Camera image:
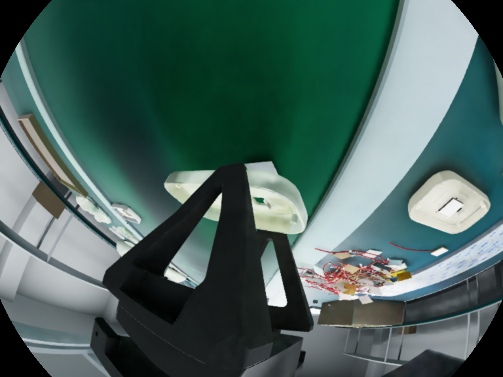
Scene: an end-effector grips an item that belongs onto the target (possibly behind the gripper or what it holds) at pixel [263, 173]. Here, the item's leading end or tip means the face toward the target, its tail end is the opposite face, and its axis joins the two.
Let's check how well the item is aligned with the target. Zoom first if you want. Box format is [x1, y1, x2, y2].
[120, 80, 310, 270]
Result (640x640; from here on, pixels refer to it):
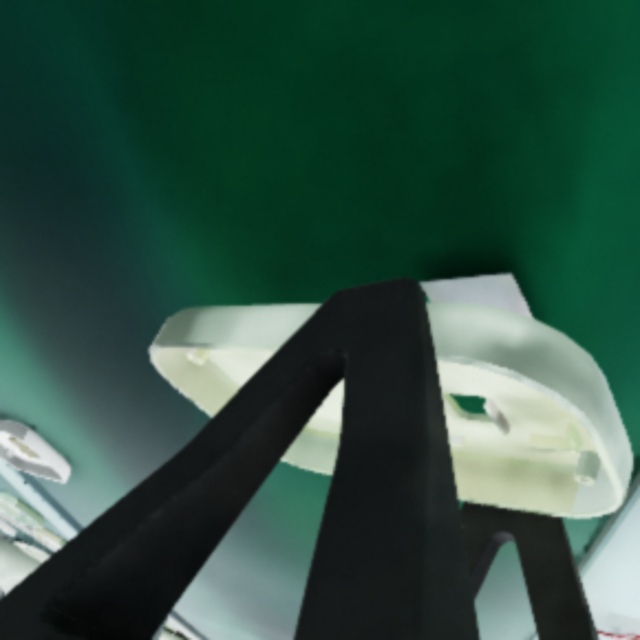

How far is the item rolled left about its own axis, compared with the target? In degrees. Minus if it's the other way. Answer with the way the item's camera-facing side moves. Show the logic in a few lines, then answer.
Across its leading end, its midline runs from [223, 370] to [619, 403]
Matched to the target, that would run from [227, 373] to [617, 398]
So it's rolled about 2° right
Answer: -2

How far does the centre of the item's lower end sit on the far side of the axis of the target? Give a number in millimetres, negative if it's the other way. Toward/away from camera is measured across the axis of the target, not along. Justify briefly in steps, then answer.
Leading end at [378, 384], target at [483, 315]
Gap along the axis ≈ 28.3 mm
Pushed straight on, it lands at [422, 285]
Its miss has a component of 4.9 px toward the camera
Scale that way ≈ 3.01 px/mm
Offset = 4.9 / 3.01 = 1.6 mm
Answer: -1.6

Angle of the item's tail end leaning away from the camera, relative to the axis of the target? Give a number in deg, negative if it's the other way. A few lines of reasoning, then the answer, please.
Leading end at [378, 384]
10 mm back along its center line: [359, 428]
If it were straight, that would be at [360, 425]
The difference has a component of 4.2 px away from the camera
At about 2.55 px/mm, that's 4.2 / 2.55 = 1.6 mm
Its tail end leans asin(1.6 / 10) = 9° that way, so its leading end points toward the camera
Answer: 9

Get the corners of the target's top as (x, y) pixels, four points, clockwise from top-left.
[419, 283], [512, 271], [546, 346], [459, 353]

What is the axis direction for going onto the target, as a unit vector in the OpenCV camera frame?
[0.29, -0.75, 0.59]

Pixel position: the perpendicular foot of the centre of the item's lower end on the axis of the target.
[448, 416]
